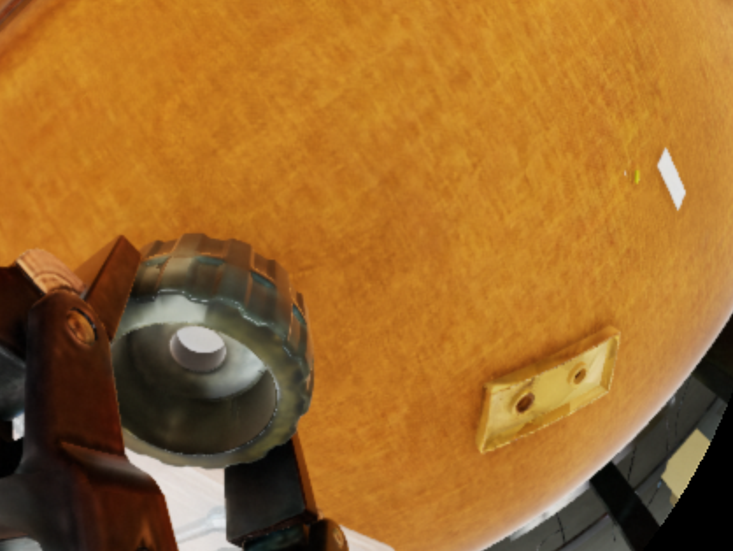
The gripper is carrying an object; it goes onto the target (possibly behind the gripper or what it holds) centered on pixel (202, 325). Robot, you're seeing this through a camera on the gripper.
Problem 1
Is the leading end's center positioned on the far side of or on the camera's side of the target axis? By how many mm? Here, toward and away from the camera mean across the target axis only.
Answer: 0 mm

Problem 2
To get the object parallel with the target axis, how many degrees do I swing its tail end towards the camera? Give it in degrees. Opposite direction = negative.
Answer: 4.0

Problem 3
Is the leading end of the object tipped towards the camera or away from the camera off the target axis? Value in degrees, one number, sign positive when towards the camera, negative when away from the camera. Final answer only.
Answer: 4.0
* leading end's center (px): (202, 330)
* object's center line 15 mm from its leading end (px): (194, 361)
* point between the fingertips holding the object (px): (186, 350)
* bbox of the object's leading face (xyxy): [103, 231, 309, 405]
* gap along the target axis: 2 mm
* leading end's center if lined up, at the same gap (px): (201, 328)
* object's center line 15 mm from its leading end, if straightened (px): (194, 357)
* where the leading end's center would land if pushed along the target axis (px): (203, 326)
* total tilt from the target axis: 4.2°
